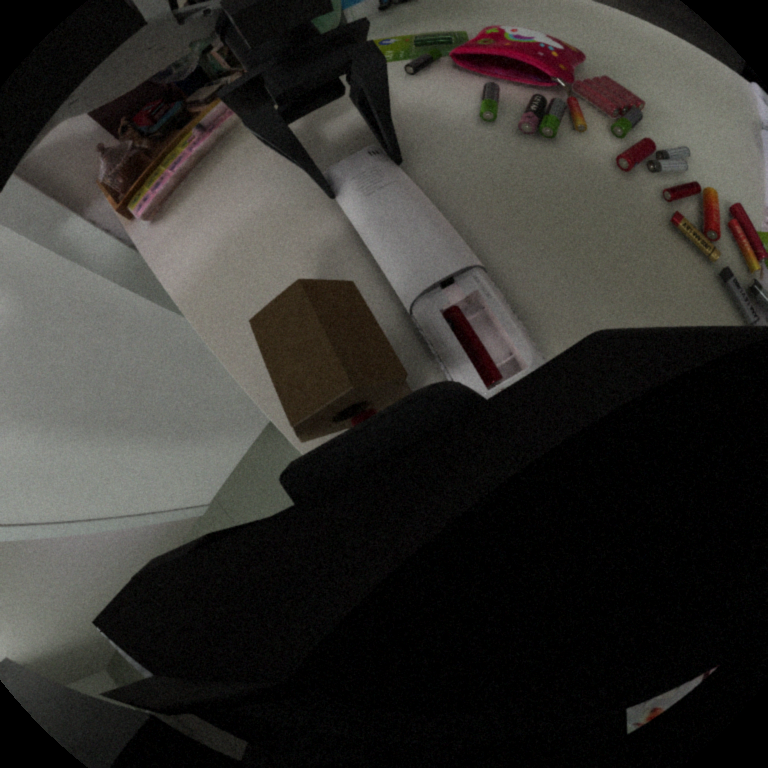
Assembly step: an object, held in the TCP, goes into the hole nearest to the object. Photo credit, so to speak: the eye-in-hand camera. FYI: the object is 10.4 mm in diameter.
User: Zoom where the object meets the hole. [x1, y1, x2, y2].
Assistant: [300, 320, 410, 430]
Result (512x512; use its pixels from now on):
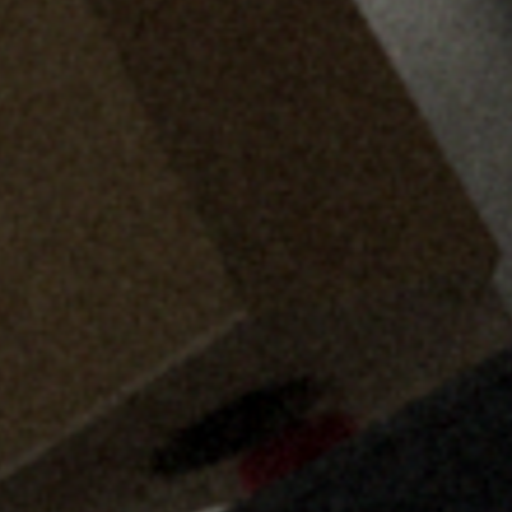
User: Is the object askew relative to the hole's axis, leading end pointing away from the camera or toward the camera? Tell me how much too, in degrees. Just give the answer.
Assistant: away, 4°
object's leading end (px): [292, 441]
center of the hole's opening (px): [237, 428]
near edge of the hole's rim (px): [224, 404]
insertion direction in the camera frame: [-0.46, -0.84, 0.27]
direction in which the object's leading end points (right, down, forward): [-0.46, -0.82, 0.34]
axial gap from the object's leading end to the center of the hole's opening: 3.3 mm
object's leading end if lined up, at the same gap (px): [256, 465]
